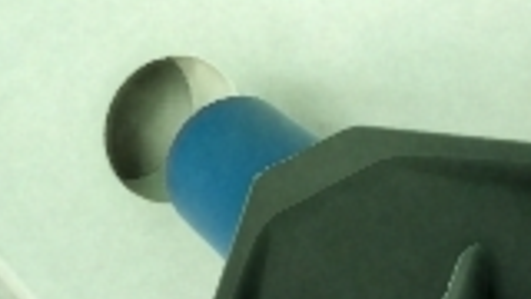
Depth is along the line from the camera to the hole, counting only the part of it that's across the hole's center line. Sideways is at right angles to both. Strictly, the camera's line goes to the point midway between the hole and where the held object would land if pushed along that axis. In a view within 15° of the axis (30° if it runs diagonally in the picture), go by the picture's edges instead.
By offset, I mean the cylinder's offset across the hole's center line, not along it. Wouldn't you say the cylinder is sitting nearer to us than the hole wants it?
No

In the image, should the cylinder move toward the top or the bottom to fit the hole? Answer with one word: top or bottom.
top

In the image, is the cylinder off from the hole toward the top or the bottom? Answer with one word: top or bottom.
bottom

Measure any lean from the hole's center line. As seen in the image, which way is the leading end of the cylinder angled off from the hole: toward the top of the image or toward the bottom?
top

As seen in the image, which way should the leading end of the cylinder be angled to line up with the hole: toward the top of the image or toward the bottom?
bottom

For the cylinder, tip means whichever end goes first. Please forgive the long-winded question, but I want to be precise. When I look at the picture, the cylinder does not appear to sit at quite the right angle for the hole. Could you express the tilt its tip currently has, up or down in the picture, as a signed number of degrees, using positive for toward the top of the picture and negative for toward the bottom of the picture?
+8°
